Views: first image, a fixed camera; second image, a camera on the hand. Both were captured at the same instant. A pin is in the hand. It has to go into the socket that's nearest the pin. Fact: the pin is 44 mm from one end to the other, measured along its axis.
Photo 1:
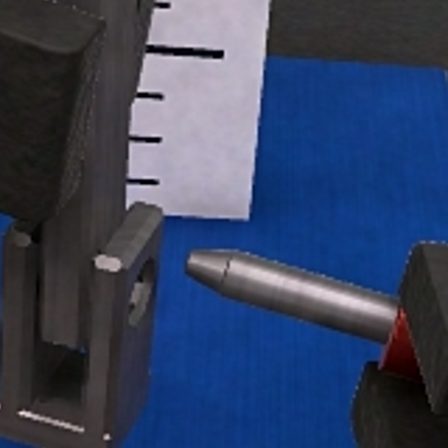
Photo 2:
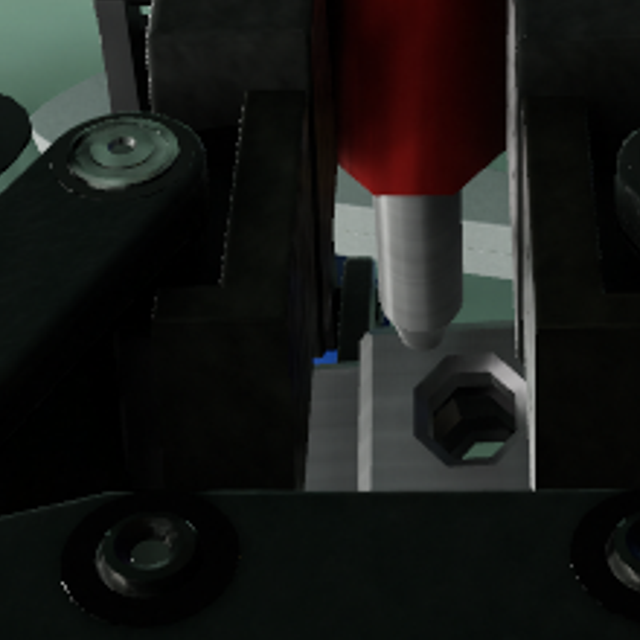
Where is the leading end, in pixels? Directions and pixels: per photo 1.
x=186, y=261

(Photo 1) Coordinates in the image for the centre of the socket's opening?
x=141, y=290

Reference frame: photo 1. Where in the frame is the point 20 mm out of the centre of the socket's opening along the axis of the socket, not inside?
x=331, y=344

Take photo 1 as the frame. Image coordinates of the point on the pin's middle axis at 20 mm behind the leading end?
x=376, y=317

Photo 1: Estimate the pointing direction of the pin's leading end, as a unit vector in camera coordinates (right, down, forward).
[-0.96, -0.29, -0.03]

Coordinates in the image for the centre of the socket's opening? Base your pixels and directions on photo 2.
x=470, y=409

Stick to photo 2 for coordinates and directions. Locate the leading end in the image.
x=423, y=333

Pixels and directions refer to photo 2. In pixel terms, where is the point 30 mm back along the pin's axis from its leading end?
x=410, y=26

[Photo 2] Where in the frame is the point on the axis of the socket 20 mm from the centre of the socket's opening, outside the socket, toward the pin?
x=424, y=267

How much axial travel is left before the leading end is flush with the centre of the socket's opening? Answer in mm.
3.3 mm

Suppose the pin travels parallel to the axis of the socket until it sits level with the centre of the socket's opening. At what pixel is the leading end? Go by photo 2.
x=430, y=355

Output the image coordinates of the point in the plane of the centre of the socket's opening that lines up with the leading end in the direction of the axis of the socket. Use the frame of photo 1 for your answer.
x=155, y=252

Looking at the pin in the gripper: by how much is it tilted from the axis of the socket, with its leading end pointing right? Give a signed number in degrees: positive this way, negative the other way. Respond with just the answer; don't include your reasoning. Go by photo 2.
-9

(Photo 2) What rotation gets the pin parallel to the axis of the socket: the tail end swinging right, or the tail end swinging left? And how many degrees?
left, 9 deg

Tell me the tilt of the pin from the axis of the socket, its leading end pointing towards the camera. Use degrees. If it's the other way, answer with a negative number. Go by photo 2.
5

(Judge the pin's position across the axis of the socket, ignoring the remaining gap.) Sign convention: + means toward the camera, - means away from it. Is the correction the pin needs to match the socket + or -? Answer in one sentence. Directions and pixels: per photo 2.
The correction is +.

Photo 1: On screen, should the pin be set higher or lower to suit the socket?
lower

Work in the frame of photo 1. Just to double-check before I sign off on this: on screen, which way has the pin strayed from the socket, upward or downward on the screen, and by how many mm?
Upward, 4.1 mm
